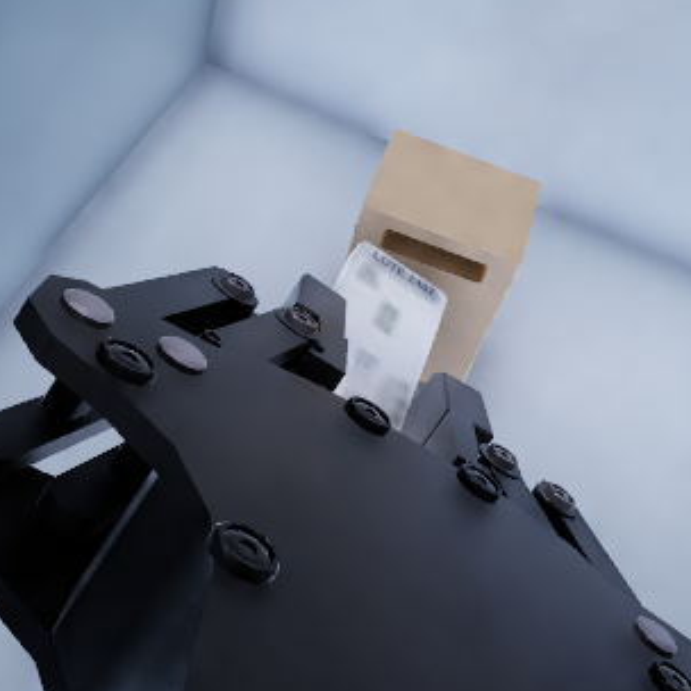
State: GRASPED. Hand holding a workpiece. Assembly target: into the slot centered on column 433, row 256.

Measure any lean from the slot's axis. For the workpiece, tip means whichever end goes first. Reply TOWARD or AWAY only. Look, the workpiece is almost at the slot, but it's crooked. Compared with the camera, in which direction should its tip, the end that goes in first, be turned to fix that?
TOWARD
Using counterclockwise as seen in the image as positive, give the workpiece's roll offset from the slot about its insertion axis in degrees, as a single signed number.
-15
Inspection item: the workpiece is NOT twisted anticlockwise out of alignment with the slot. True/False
True
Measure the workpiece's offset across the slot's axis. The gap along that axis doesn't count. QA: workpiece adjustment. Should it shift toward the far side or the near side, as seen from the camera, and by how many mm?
Near side, 4.5 mm
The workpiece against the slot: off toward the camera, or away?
away
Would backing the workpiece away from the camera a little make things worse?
Yes
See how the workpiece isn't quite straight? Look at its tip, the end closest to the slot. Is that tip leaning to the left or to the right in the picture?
Right
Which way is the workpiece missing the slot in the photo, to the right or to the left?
It's missing it to the left.
